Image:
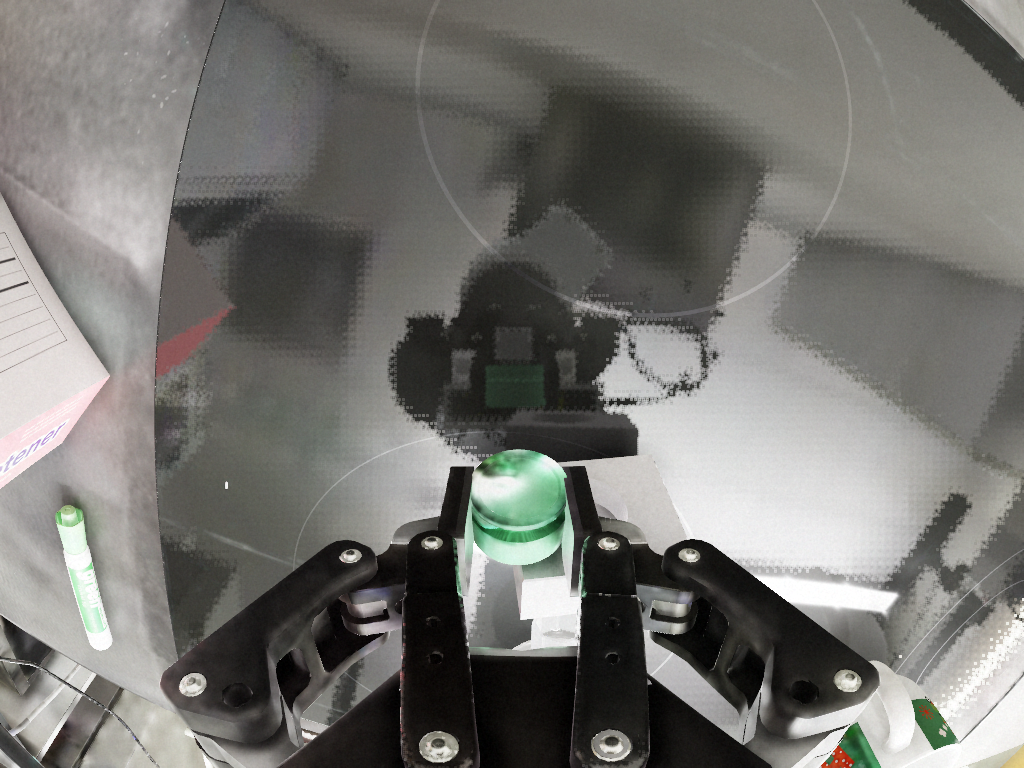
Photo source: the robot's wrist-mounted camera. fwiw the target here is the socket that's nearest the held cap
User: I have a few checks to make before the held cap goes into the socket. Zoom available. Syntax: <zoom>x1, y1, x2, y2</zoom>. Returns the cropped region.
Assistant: <zoom>340, 310, 740, 710</zoom>
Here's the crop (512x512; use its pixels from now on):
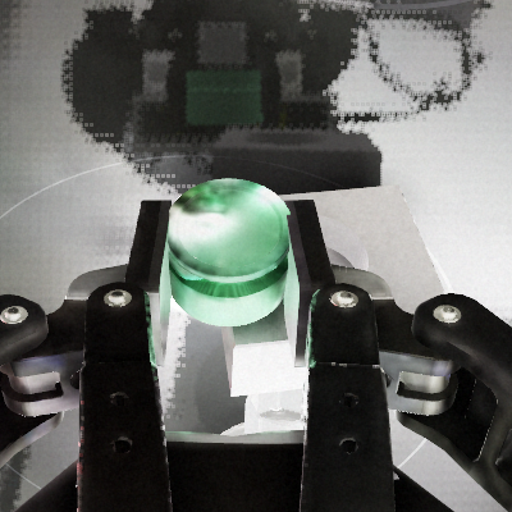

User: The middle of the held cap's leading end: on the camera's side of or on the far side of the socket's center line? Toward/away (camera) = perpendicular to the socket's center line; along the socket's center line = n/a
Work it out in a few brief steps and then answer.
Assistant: Leading end at (228, 275), socket at (309, 256)
Gap along the axis ≈ 4.5 mm
Pushed straight in, it lands at (227, 286)
Its miss has a component of 37.0 px towards the camera
Scale that way ≈ 2.96 px/mm
Offset = 37.0 / 2.96 = 12.5 mm
=> camera's side

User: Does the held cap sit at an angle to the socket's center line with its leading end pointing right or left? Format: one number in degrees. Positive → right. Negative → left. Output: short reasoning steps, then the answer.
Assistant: Leading end at (228, 275)
10 mm back along its center line: (228, 250)
If it were straight, that would be at (228, 249)
The difference has a component of 0.5 px left
At about 4.2 px/mm, that's 0.5 / 4.2 = 0.1 mm
Its rear end leans asin(0.1 / 10) = 1° that way, so its leading end points right
=> 1

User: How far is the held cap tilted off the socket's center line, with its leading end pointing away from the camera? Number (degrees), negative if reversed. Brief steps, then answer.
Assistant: Leading end at (228, 275)
10 mm back along its center line: (228, 250)
If it were straight, that would be at (228, 249)
The difference has a component of 1.8 px towards the camera
At about 3.17 px/mm, that's 1.8 / 3.17 = 0.6 mm
Its rear end leans asin(0.6 / 10) = 3° that way, so its leading end points away from the camera
=> 3

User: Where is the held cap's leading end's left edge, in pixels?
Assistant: (167, 268)

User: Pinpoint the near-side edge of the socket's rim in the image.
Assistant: (306, 304)

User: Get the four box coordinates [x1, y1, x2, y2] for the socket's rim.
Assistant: [250, 214, 368, 304]

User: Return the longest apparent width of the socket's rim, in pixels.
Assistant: 119 px

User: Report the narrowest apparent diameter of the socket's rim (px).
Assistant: 89 px

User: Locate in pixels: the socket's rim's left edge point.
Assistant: (249, 251)

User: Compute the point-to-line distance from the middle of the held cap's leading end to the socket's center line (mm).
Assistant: 23.8 mm
